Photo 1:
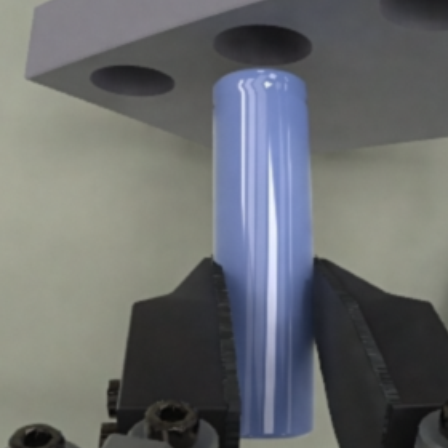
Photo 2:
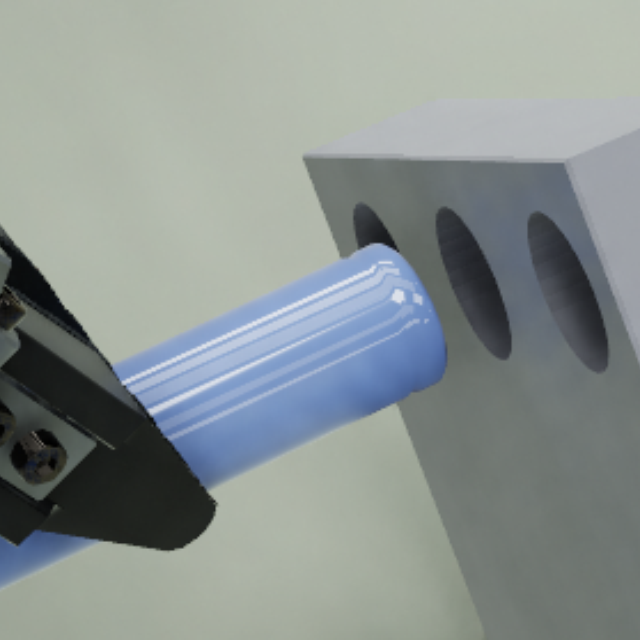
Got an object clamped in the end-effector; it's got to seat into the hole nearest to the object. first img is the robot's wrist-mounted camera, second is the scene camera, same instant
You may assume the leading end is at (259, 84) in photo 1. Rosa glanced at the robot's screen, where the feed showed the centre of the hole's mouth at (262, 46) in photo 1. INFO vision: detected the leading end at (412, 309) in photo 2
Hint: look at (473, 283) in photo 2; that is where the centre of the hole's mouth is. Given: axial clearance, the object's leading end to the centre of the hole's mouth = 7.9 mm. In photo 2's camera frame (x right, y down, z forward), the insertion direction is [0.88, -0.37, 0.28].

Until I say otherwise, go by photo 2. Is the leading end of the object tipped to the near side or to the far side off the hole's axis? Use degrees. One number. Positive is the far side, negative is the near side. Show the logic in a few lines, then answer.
If it were straight, the object would be seen about 76° from end-on
It's seen about 73° from end-on
Its rear end leans 76 - 73 = 3° to the near side, so its leading end points to the far side
Answer: 3
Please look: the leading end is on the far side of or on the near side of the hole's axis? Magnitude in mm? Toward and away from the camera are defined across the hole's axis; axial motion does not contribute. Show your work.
Photo 2: leading end at (412, 309), hole at (473, 283)
Photo 1: leading end at (259, 84), hole at (262, 46)
Let g be the gap along the axis, d the offset away from photo 2's camera, and s the offset downward in photo 2
s ≈ 0.0 mm
In photo 2 it looks 7.7 mm out along the axis: 0.97 g + 0.26 d = 7.7
In photo 1 it looks -0.3 mm across the axis (right is positive): -0.71 d + 0.7 s = -0.3
Solving: g = 7.8 mm, d = 0.4 mm
Answer: 0.4 mm to the far side
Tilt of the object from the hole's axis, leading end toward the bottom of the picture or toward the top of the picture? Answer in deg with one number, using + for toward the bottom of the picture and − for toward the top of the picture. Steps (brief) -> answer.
Leading end at (412, 309)
30 mm back along its center line: (188, 415)
If it were straight, that would be at (181, 407)
The difference has a component of 9.5 px toward the bottom of the picture
At about 8.67 px/mm, that's 9.5 / 8.67 = 1.1 mm
Its rear end leans asin(1.1 / 30) = 2° that way, so its leading end points toward the top of the picture
Answer: -2
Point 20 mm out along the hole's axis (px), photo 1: (258, 144)
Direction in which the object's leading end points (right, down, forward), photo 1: [0.01, -0.99, 0.15]
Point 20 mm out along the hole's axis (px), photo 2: (320, 348)
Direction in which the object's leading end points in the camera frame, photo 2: [0.85, -0.40, 0.33]
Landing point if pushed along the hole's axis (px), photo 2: (472, 284)
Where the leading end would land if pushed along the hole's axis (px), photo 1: (261, 47)
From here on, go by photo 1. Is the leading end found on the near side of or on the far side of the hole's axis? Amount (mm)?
0.3 mm to the far side
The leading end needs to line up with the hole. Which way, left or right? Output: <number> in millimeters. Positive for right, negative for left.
0.3
